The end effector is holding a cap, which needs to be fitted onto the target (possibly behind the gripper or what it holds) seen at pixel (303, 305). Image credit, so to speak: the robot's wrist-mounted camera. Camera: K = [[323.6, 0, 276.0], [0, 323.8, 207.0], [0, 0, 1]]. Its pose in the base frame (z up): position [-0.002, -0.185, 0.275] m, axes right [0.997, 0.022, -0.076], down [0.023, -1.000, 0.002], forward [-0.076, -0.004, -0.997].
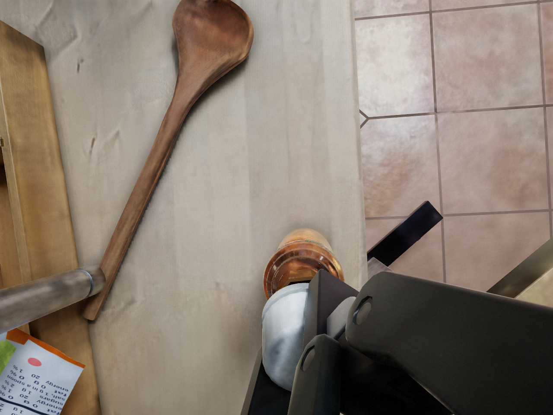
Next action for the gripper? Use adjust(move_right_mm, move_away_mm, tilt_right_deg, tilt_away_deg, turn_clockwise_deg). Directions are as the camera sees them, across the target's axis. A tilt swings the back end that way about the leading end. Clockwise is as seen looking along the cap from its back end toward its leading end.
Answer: adjust(0.1, 0.0, -4, -21, 0)

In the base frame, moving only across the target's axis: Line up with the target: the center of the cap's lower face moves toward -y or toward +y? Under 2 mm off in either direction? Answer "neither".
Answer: neither

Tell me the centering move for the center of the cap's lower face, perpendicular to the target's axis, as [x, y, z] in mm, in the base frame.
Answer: [0.1, 0.0, 0.0]

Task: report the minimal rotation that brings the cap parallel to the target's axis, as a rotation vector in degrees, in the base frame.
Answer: [-21, -5, 0]

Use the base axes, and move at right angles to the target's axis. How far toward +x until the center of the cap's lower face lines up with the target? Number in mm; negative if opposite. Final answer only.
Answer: 0.1
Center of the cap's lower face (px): [303, 317]
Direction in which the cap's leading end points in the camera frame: [0.00, -0.36, 0.93]
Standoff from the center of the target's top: 14.4 mm
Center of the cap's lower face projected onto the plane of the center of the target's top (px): [303, 305]
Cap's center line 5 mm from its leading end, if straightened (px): [303, 322]
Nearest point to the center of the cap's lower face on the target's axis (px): [303, 317]
